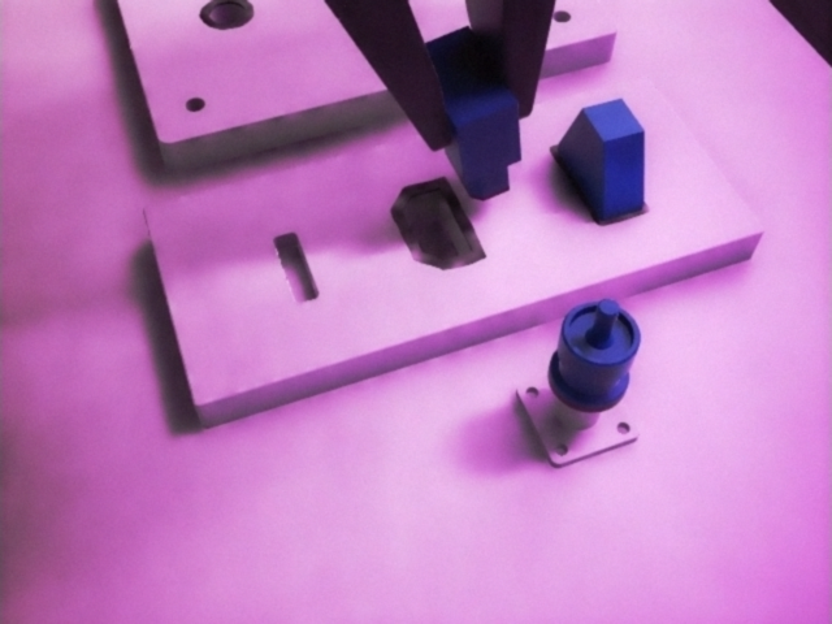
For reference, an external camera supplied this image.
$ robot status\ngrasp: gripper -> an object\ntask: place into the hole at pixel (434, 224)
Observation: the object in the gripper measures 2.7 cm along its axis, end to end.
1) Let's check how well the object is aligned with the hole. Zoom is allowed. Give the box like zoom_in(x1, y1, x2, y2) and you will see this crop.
zoom_in(260, 0, 600, 340)
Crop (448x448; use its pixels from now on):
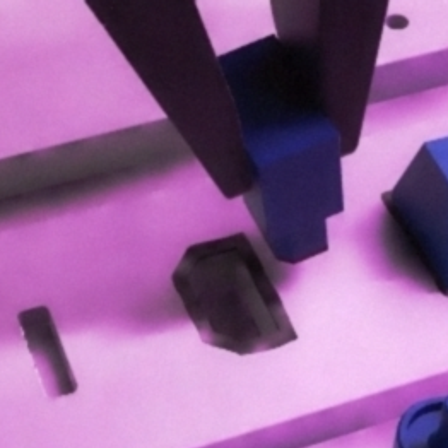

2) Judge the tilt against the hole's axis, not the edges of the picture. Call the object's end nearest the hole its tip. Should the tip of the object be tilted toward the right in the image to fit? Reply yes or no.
no

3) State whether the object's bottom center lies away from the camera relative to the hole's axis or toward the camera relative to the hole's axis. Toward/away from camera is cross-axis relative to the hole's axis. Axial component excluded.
Away

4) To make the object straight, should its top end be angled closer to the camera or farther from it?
It should be angled farther from the camera.

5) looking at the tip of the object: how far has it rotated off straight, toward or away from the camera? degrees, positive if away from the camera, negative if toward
+6°
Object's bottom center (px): (282, 221)
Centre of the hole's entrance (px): (228, 295)
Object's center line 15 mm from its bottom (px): (274, 156)
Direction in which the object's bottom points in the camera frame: [0.14, 0.48, 0.87]
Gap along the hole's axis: 5.7 mm
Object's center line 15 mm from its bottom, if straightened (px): (288, 147)
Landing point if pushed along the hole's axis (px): (280, 246)
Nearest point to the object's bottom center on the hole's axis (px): (229, 270)
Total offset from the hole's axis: 13.1 mm
